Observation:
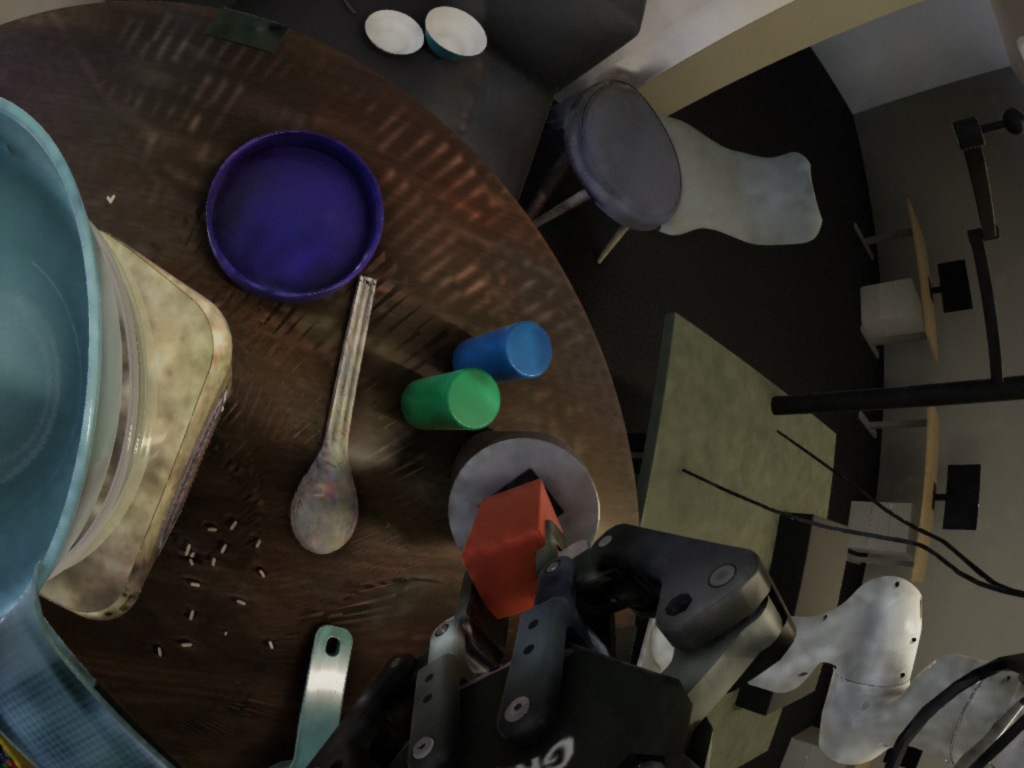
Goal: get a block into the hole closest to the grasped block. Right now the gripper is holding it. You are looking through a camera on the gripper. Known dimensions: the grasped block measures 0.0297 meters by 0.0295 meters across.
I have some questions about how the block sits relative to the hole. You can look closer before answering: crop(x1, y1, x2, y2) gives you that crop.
crop(440, 410, 640, 610)
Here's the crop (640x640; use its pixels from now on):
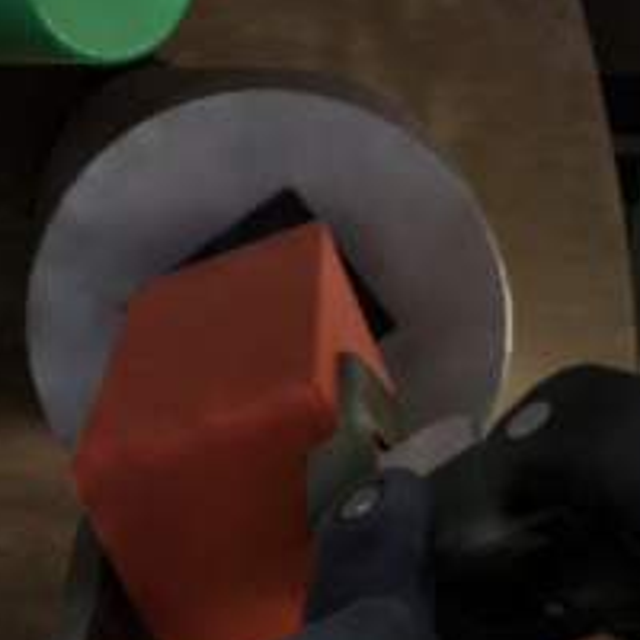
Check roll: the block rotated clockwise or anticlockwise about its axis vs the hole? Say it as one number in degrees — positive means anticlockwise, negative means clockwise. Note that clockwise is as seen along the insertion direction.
-15
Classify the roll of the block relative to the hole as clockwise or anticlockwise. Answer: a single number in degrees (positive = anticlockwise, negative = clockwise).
-15
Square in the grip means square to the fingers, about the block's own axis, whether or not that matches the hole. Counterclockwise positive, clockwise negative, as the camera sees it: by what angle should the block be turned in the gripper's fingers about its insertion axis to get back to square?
14°
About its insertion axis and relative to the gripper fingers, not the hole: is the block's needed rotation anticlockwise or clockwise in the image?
anticlockwise
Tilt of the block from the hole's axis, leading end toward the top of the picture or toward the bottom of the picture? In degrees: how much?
7° up
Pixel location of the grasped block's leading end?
[264, 339]
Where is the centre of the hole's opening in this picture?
[266, 333]
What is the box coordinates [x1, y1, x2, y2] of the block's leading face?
[131, 214, 396, 456]
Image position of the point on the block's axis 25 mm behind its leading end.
[254, 411]
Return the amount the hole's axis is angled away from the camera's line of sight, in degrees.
15
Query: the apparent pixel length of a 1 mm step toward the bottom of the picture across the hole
6.5
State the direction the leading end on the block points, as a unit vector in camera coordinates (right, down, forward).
[0.07, -0.11, 0.99]
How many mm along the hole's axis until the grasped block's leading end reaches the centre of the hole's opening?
Unclear when looking along the axis: about 0 to 10 mm. A side view would help.
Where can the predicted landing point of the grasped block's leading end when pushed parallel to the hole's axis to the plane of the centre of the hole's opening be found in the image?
[266, 332]
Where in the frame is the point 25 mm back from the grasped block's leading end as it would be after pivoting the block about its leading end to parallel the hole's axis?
[254, 387]
